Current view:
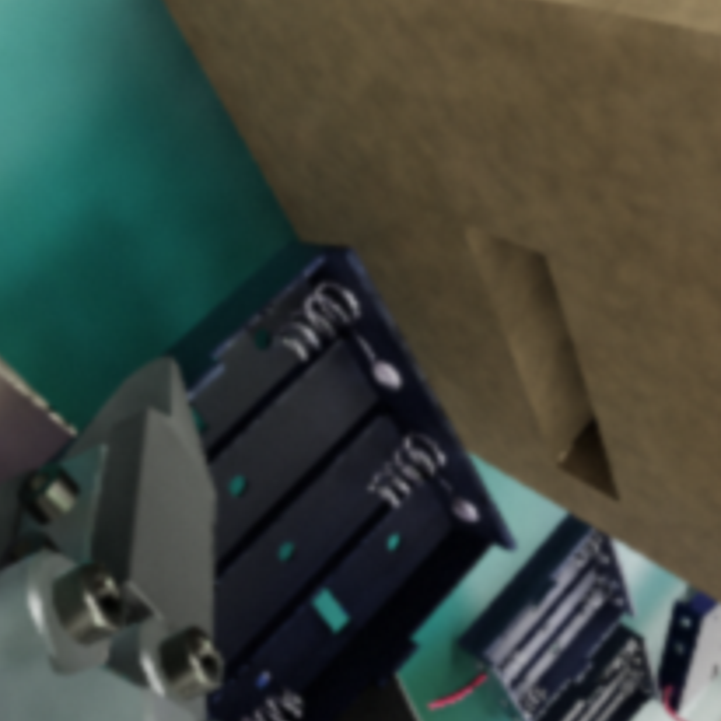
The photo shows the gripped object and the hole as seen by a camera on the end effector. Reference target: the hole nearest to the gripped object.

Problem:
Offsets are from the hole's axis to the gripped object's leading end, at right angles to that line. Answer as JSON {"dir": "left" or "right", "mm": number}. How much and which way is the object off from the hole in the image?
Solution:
{"dir": "left", "mm": 13.4}
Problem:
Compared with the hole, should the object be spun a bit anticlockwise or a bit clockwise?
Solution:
clockwise
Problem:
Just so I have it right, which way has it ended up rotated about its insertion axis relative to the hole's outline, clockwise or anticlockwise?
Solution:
Anticlockwise
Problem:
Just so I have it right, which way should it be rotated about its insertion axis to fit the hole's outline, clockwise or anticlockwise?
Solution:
Clockwise
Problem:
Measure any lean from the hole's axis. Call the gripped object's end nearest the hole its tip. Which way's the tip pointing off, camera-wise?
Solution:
Away from the camera.
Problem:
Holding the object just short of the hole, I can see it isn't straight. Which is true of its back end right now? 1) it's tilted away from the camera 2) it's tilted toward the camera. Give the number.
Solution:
2
